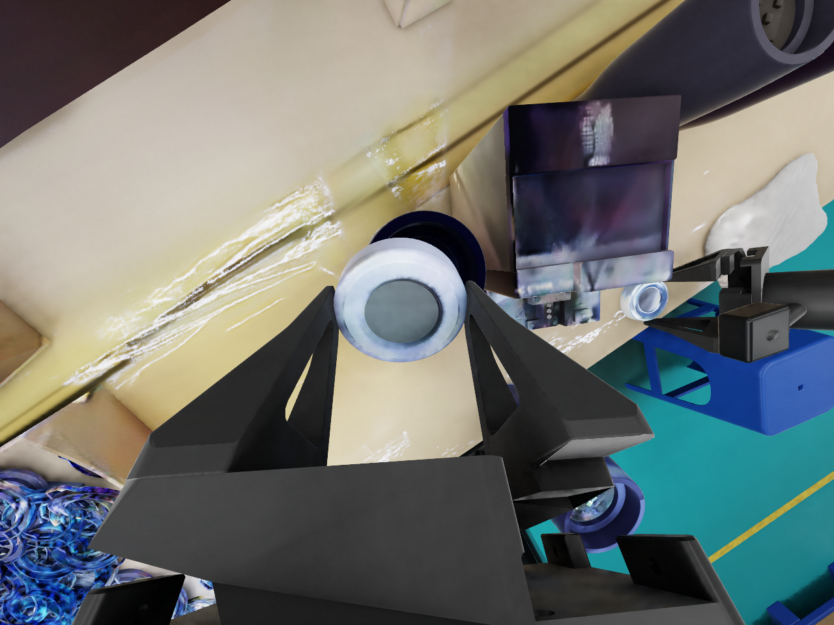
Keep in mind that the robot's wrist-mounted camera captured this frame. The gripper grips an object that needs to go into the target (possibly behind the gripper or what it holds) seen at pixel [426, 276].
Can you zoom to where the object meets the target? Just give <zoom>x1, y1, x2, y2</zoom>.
<zoom>240, 120, 550, 430</zoom>
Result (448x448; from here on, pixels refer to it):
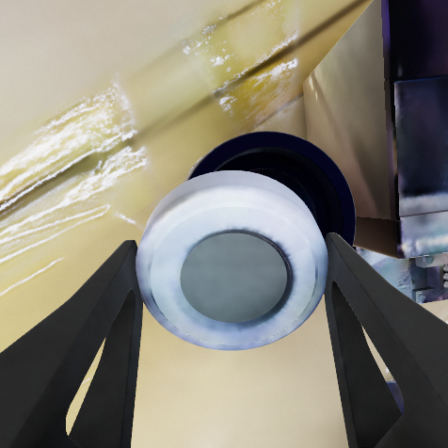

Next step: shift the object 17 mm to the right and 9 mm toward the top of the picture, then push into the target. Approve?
No. Tilt the object's rear end 3 degrees to the right and 22 degrees toward the top of the picture, pivoting on its leading end. Then make that move, and push it straight in.

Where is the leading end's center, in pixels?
(232, 258)

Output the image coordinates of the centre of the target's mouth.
(269, 226)

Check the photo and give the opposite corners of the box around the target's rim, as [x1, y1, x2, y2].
[193, 147, 342, 299]

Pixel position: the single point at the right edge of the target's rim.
(342, 226)

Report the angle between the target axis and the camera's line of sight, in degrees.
10 degrees

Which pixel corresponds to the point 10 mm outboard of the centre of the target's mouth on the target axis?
(273, 228)

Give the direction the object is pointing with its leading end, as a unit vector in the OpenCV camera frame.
[-0.07, -0.54, 0.84]

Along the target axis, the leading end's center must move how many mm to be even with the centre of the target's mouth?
Unclear when looking along the axis: probably 23 to 40 mm. A look from the side would help.

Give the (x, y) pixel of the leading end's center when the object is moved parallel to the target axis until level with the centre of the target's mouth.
(227, 248)

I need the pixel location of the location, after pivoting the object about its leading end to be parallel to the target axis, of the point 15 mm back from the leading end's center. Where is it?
(236, 264)
